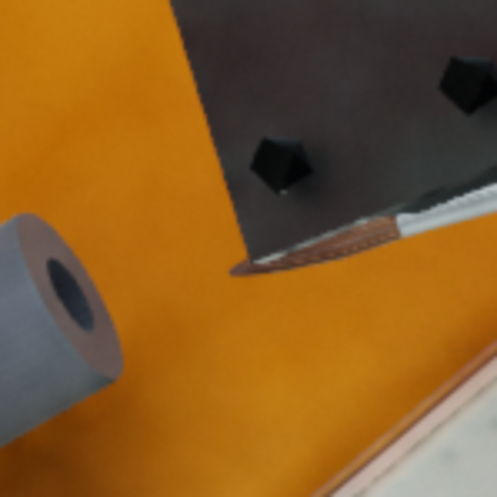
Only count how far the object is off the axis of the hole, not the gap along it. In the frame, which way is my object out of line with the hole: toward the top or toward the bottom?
bottom

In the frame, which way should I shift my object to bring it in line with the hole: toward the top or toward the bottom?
top

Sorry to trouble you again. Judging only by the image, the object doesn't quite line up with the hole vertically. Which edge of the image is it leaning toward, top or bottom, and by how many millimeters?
Bottom, 6 mm

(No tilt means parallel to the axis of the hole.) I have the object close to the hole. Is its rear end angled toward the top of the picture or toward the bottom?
Bottom
